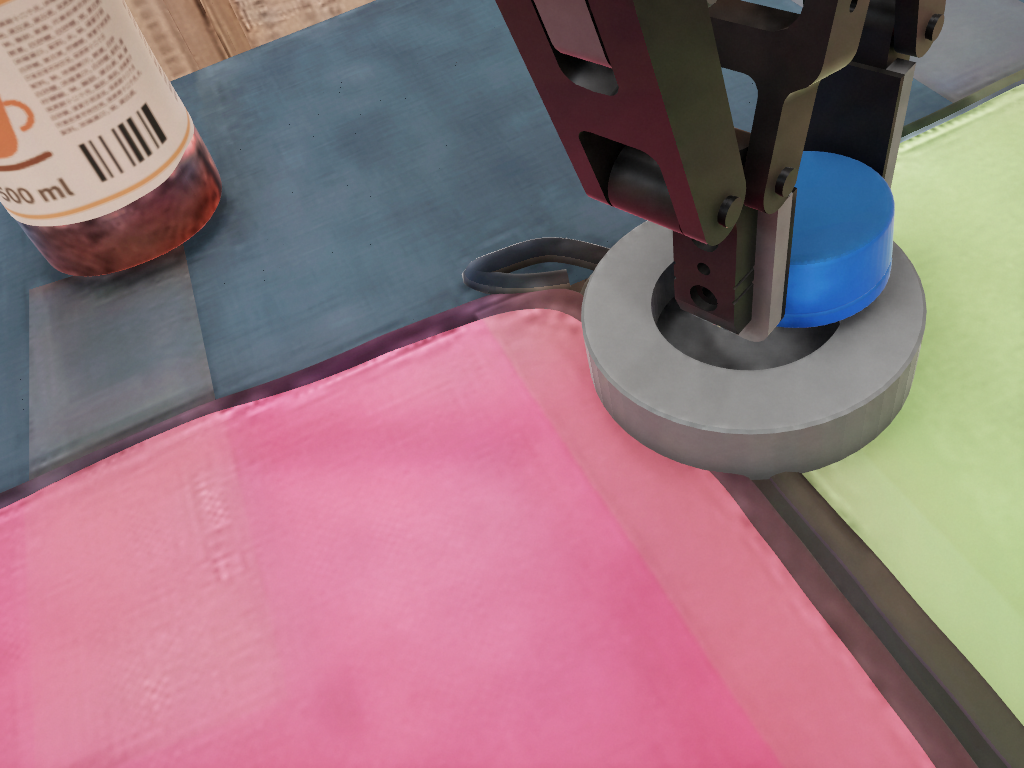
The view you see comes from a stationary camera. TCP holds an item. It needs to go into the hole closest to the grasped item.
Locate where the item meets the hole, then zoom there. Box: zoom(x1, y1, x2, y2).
zoom(584, 130, 1024, 570)
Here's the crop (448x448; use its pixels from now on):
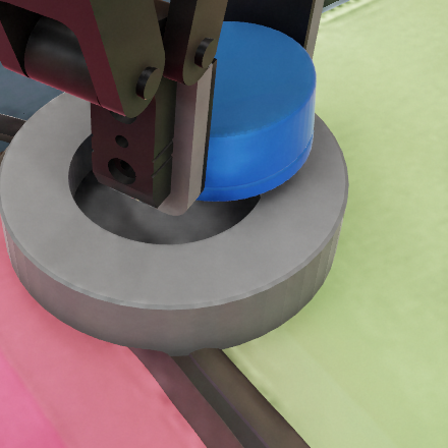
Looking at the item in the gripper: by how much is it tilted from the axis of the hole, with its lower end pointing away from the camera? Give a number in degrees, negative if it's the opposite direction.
-2
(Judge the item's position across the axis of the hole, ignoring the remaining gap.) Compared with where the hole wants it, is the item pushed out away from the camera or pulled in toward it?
Pushed out
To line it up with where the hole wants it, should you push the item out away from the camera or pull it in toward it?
Pull in
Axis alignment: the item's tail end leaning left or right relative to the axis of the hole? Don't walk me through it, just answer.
left
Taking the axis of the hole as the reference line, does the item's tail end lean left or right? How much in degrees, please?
left, 2 deg
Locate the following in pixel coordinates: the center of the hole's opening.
[165, 171]
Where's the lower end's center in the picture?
[215, 141]
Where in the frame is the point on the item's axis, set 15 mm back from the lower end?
[215, 88]
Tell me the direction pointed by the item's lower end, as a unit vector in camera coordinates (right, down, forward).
[0.22, 0.67, 0.71]
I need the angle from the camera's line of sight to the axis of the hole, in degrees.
45 deg
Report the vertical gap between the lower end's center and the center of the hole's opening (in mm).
3 mm
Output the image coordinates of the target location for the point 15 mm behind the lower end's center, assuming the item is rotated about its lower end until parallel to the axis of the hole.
[218, 90]
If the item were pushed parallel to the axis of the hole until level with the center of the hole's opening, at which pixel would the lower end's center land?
[214, 150]
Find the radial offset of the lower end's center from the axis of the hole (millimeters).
13 mm
